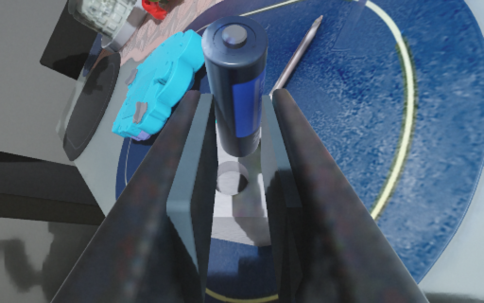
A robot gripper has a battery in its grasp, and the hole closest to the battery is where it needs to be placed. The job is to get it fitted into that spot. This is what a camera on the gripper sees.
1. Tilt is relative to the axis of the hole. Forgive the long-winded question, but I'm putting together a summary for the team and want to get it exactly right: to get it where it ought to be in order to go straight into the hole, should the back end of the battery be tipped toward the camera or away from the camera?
Away
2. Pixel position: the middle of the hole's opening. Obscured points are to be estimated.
(230, 177)
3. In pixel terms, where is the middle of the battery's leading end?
(239, 140)
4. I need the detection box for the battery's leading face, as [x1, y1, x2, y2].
[220, 123, 259, 158]
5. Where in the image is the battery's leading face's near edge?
(241, 158)
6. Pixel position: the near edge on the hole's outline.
(231, 195)
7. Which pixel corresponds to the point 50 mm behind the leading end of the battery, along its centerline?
(234, 34)
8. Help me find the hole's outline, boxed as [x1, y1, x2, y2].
[211, 160, 248, 195]
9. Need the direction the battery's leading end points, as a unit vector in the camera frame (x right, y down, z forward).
[0.02, 0.40, 0.92]
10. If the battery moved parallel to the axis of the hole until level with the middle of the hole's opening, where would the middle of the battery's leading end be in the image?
(241, 177)
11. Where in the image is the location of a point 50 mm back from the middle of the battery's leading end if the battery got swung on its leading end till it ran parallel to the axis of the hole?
(232, 18)
